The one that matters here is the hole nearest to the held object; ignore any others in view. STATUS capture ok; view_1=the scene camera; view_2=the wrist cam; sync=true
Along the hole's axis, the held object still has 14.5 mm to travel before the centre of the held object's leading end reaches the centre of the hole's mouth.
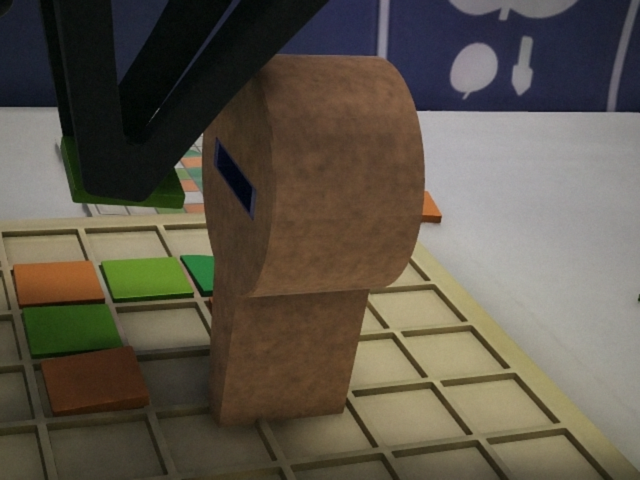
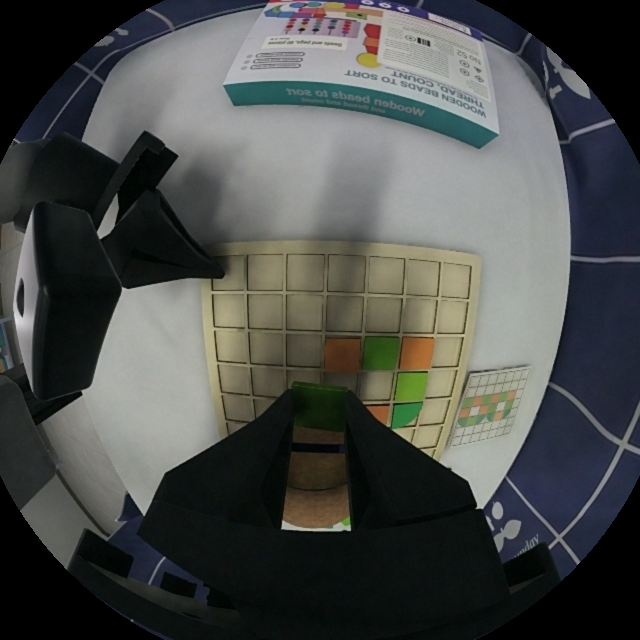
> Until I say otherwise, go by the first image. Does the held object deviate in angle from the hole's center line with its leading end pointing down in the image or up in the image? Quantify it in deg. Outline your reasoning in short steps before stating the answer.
Leading end at (174, 175)
20 mm back along its center line: (92, 168)
If it were straight, that would be at (92, 177)
The difference has a component of 8.8 px up in the image
At about 4.19 px/mm, that's 8.8 / 4.19 = 2.1 mm
Its back end leans asin(2.1 / 20) = 6° that way, so its leading end points down in the image
=> 6° down
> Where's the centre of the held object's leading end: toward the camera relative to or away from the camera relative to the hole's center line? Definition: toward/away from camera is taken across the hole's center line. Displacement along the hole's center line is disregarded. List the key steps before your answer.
The first image: leading end at (174, 175), hole at (233, 176)
The second image: leading end at (318, 427), hole at (313, 448)
Let g be the gap along the axis, d the offset away from the first image's camera, and s the offset downward in the first image
s ≈ -0.8 mm
In the first image it looks 14.7 mm out along the axis: 0.96 g + 0.29 d = 14.7
In the second image it looks 2.9 mm across the axis (right is positive): 0.93 d - 0.36 s = 2.9
Solving: g = 14.5 mm, d = 2.8 mm
=> away
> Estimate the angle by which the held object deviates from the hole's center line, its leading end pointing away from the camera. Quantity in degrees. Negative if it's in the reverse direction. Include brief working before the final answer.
Leading end at (174, 175)
20 mm back along its center line: (92, 168)
If it were straight, that would be at (92, 177)
The difference has a component of 0.4 px toward the camera
At about 0.72 px/mm, that's 0.4 / 0.72 = 0.6 mm
Its back end leans asin(0.6 / 20) = 2° that way, so its leading end points away from the camera
=> 2
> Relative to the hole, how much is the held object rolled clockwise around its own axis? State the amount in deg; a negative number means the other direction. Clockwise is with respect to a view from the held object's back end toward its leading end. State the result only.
7
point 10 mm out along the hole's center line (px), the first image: (194, 177)
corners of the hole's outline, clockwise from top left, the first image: (219, 142), (252, 188), (249, 213), (216, 166)
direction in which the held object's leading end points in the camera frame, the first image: [0.91, 0.06, 0.40]
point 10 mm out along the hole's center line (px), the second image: (313, 434)
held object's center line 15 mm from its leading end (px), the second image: (319, 405)
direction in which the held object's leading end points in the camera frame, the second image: [-0.03, 0.95, 0.32]
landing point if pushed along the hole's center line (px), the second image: (318, 447)
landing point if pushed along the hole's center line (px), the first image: (230, 173)
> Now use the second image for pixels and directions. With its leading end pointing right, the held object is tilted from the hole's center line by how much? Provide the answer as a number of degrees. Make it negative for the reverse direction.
-1
